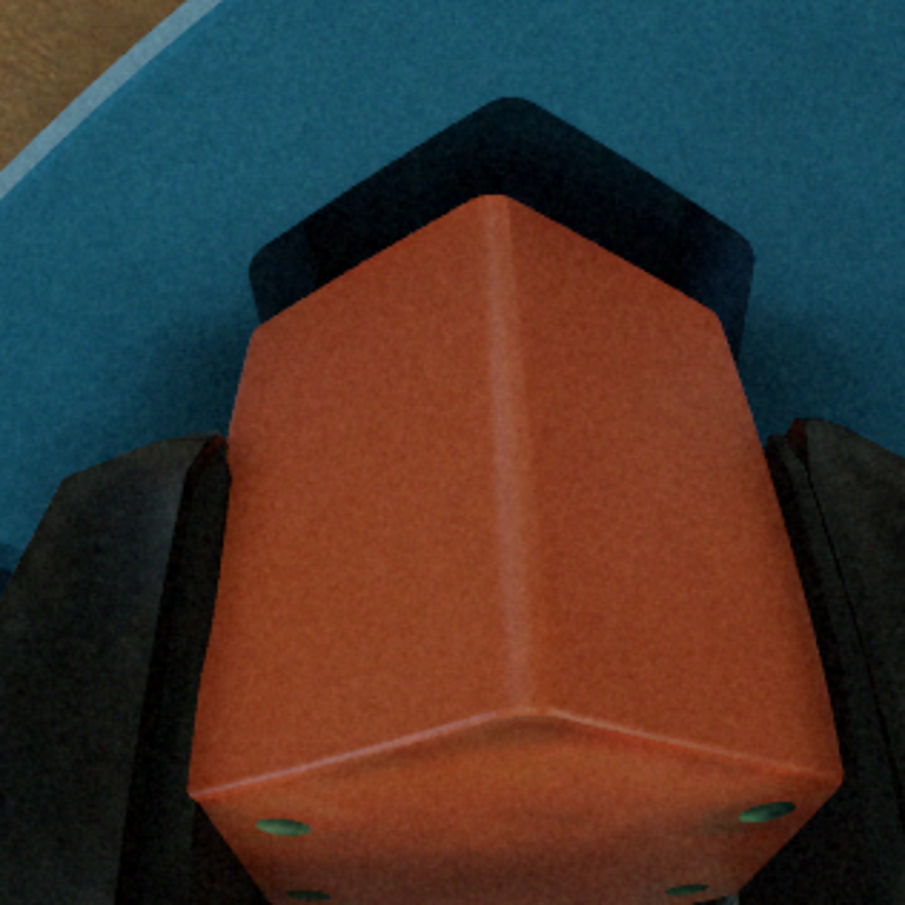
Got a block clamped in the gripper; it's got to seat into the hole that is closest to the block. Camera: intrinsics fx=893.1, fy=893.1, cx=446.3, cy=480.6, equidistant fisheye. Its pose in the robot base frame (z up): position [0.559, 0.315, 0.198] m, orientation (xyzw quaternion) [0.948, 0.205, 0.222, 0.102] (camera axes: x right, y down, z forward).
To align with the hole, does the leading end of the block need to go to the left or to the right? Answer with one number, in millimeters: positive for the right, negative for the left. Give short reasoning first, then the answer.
Leading end at (494, 415), hole at (512, 360)
Gap along the axis ≈ 2.0 mm
Pushed straight in, it lands at (493, 400)
Its miss has a component of 21.4 px to the left
Scale that way ≈ 11.52 px/mm
Offset = 21.4 / 11.52 = 1.9 mm
So: 1.9

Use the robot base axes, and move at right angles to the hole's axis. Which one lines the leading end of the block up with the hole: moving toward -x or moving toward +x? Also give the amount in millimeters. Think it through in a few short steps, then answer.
Move to the right ≈ 1.9 mm, along [0.76, 0.50, 0.42]
Move away from the viewer ≈ -4.3 mm, along [0.65, -0.65, -0.40]
x: 1.9 × 0.76 + -4.3 × 0.65 = -1.4 mm
So: 1.4 mm -x

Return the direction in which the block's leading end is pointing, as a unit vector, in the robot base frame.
[0.04, 0.61, -0.79]

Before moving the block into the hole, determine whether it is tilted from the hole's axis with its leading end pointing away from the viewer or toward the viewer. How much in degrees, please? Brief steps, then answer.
Leading end at (494, 415)
30 mm back along its center line: (509, 737)
If it were straight, that would be at (509, 725)
The difference has a component of 13.0 px away from the viewer
At about 7.04 px/mm, that's 13.0 / 7.04 = 1.8 mm
Its back end leans asin(1.8 / 30) = 3° that way, so its leading end points toward the viewer
So: 3 degrees toward

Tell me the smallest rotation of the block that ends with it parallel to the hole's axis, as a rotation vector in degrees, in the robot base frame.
[-3, -2, -1]

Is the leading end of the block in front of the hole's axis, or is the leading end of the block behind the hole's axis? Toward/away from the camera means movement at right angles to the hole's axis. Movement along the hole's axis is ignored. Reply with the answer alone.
behind
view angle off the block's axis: 45 degrees
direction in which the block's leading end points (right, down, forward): [0.00, -0.76, 0.65]
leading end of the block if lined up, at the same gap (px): (513, 375)
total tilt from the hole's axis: 4 degrees
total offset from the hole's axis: 4.7 mm
